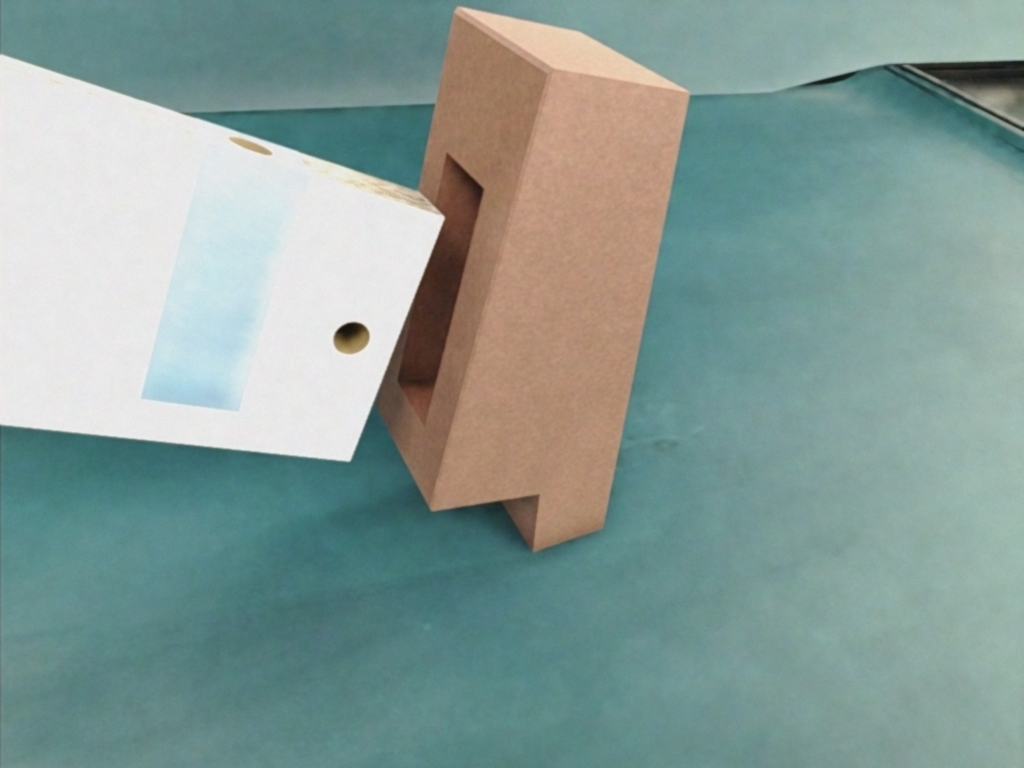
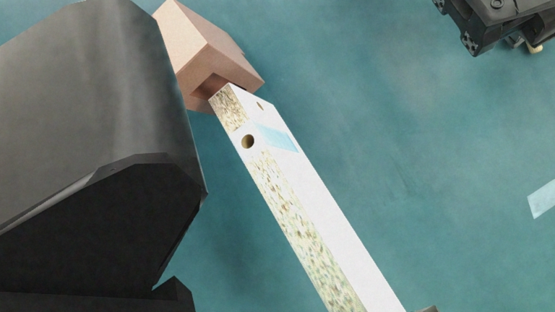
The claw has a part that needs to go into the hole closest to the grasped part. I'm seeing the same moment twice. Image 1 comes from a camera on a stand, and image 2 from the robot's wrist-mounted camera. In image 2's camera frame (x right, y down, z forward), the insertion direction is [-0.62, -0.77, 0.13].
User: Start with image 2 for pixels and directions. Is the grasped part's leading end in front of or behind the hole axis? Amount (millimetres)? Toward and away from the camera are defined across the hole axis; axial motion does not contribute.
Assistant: Behind, 3 mm

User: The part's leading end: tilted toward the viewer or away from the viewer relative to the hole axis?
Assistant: Away

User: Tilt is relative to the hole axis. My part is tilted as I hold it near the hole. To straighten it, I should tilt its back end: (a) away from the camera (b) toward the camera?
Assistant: a

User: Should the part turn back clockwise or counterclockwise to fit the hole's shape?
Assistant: clockwise

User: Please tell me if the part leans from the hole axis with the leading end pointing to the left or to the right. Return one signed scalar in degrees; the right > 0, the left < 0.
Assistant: 7

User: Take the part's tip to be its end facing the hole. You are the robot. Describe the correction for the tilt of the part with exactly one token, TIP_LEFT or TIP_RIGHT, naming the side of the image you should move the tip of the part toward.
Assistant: TIP_LEFT
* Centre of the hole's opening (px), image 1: [435, 297]
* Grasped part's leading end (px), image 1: [383, 329]
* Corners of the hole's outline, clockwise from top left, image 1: [446, 151], [484, 188], [424, 427], [397, 380]
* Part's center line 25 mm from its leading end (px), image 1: [259, 303]
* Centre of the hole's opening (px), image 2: [221, 92]
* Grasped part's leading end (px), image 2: [243, 102]
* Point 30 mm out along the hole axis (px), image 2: [251, 130]
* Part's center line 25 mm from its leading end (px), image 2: [263, 135]
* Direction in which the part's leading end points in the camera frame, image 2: [-0.50, -0.81, 0.31]
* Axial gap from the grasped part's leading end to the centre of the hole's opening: 13 mm
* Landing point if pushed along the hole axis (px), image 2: [230, 86]
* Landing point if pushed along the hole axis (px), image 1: [441, 327]
